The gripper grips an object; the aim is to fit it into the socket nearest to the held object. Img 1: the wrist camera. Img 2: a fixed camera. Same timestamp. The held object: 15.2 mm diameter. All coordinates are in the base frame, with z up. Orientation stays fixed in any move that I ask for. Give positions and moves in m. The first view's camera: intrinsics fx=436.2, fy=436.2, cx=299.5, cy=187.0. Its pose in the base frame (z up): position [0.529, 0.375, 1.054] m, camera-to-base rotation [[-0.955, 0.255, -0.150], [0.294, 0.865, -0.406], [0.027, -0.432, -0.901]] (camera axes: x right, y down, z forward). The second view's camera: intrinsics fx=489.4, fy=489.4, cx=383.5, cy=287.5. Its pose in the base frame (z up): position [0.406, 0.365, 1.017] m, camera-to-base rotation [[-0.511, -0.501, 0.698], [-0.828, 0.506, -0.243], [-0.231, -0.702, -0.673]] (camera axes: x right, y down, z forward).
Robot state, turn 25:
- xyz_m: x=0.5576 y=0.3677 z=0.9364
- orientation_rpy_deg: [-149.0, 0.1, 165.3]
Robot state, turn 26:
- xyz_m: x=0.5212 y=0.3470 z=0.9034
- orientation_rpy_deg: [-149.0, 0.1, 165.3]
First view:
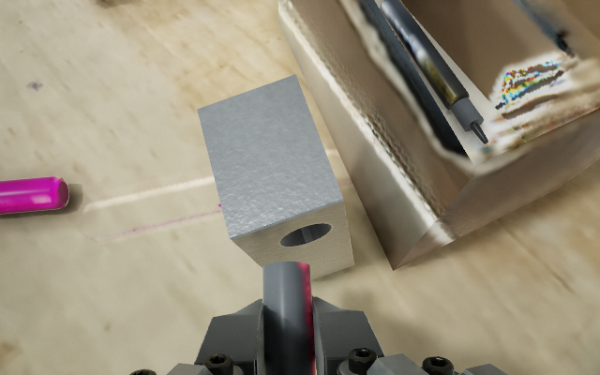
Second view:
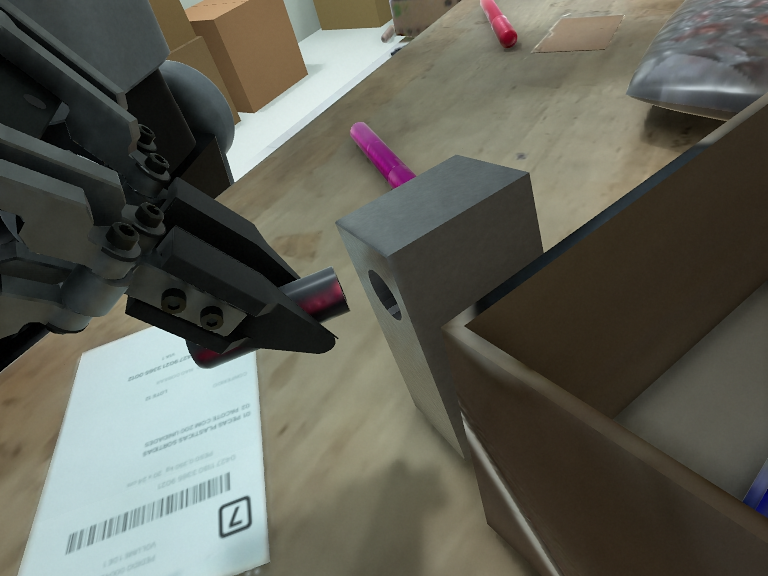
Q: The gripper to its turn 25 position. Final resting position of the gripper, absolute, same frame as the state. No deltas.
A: x=0.5576 y=0.3677 z=0.9364

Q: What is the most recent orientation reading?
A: [-149.0, 0.1, 165.3]

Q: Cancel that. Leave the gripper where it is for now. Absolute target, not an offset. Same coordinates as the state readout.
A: x=0.5212 y=0.3470 z=0.9034
